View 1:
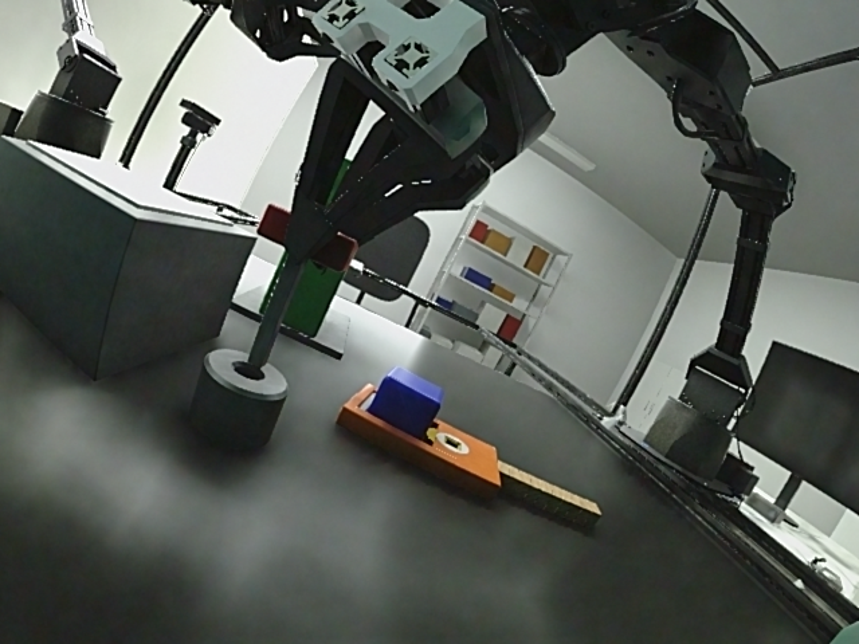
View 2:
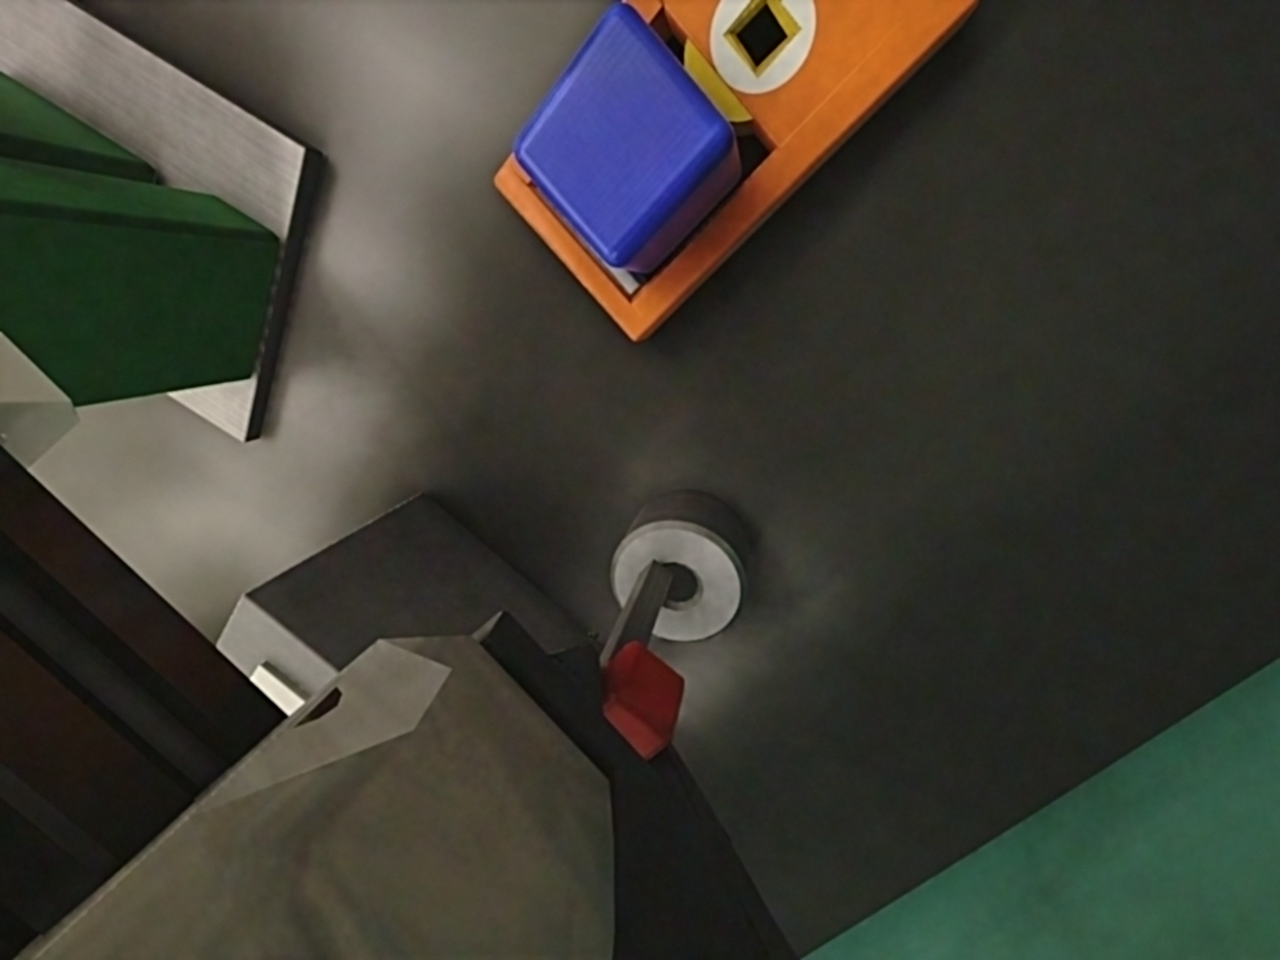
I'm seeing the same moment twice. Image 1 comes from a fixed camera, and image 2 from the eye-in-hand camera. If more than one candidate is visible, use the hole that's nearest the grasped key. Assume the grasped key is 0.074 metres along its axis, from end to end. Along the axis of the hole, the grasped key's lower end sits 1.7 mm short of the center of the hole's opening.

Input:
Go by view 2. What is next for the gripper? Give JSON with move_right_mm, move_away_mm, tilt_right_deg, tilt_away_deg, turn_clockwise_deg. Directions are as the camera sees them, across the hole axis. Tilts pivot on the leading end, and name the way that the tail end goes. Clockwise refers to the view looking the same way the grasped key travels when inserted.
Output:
{"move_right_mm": 7.1, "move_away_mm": 3.3, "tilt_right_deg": 0, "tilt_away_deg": -1, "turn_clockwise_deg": 0}

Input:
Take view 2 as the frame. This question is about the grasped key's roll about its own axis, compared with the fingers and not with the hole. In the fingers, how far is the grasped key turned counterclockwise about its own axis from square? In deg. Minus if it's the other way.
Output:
12

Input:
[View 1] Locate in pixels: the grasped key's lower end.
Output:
(256, 363)

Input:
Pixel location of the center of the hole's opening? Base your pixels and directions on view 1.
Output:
(248, 370)

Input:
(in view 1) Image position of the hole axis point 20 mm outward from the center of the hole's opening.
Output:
(262, 333)

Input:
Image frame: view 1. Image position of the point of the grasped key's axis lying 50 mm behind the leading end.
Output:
(293, 269)

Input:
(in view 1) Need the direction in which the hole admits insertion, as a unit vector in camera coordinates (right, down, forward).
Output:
[-0.45, 0.88, 0.11]

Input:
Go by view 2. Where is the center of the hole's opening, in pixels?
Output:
(675, 586)

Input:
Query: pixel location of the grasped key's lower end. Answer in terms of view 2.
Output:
(656, 573)

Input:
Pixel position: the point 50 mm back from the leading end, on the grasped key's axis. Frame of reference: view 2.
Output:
(609, 687)

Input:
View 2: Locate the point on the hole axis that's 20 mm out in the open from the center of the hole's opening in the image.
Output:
(663, 623)

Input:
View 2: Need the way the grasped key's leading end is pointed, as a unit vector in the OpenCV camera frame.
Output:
[0.24, -0.35, 0.91]

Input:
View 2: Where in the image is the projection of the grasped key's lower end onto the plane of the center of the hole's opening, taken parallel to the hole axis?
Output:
(657, 570)

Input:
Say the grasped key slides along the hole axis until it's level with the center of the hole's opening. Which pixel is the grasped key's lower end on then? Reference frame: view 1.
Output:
(255, 366)

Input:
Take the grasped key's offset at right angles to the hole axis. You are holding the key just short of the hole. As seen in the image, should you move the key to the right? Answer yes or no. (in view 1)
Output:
No

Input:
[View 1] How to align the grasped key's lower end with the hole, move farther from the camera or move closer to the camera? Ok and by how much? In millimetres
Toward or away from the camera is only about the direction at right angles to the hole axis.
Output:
Closer, 7.4 mm

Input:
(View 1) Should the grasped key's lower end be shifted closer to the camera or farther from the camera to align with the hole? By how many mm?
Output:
Closer, 7.4 mm
